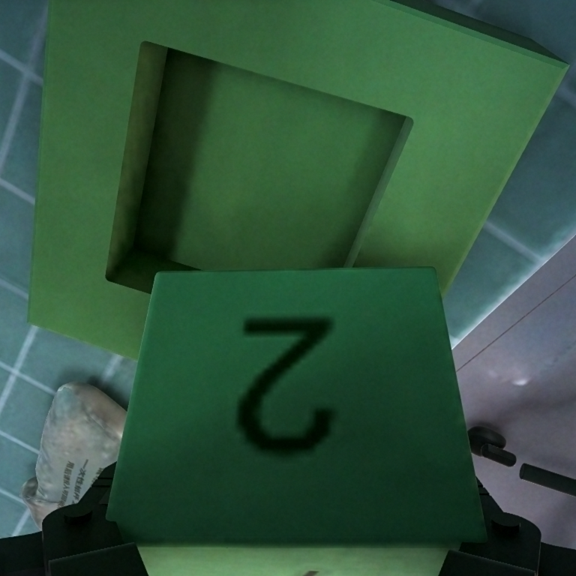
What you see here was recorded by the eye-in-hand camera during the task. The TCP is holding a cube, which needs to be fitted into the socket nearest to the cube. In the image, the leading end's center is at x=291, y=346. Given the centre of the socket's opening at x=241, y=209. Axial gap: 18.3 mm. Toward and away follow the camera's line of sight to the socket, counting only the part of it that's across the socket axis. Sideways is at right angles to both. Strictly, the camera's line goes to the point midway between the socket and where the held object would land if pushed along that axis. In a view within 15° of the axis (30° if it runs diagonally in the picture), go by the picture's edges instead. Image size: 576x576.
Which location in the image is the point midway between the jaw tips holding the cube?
x=290, y=482

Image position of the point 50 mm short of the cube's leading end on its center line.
x=289, y=527

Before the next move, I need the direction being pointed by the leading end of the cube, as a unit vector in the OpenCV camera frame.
[0.02, -0.78, 0.62]

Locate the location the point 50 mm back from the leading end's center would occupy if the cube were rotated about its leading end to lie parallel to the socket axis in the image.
x=255, y=482

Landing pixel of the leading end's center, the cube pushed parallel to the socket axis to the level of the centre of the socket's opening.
x=301, y=312

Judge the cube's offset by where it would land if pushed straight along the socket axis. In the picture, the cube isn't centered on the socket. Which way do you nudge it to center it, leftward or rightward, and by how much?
Leftward, 28.4 mm

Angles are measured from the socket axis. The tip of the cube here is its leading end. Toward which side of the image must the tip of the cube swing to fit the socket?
Right

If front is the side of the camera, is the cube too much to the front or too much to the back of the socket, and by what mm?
Too much to the back, 25.5 mm.

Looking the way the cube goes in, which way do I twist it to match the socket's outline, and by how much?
Clockwise, 14.4°

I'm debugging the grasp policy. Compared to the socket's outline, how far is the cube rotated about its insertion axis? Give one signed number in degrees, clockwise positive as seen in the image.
-14.4°

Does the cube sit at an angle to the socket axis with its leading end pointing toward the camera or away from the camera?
Toward

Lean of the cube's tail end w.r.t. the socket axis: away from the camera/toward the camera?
Away

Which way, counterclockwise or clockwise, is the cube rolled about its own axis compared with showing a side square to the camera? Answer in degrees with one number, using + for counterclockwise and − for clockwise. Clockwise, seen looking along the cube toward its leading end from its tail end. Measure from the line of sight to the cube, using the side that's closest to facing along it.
-0.6
